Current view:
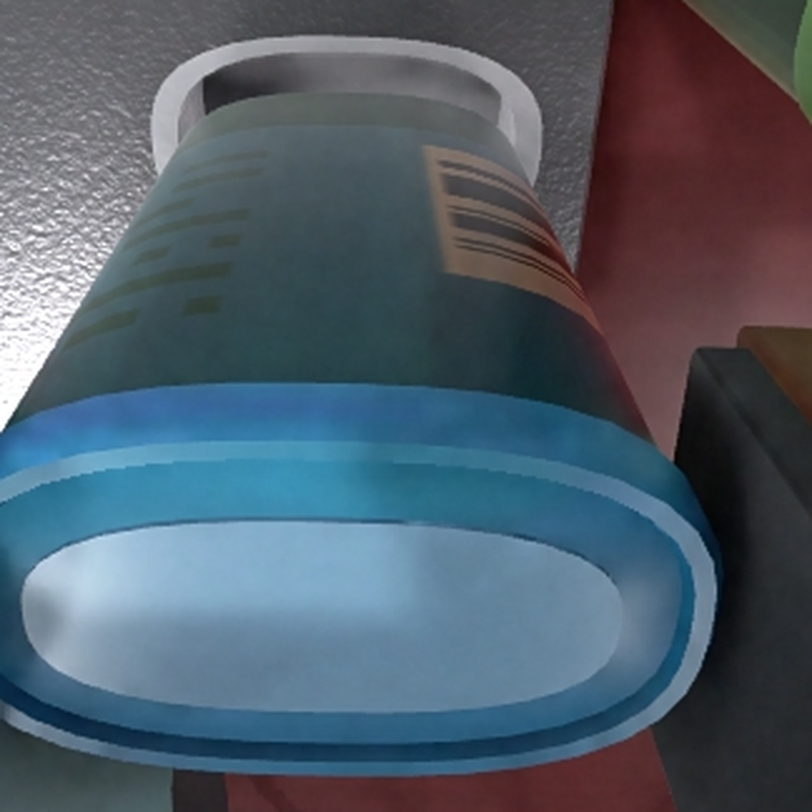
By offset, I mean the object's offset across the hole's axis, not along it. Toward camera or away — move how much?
1.7 mm toward the camera.

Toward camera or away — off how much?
1.7 mm away from the camera.

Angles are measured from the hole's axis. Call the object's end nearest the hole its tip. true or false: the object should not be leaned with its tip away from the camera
true
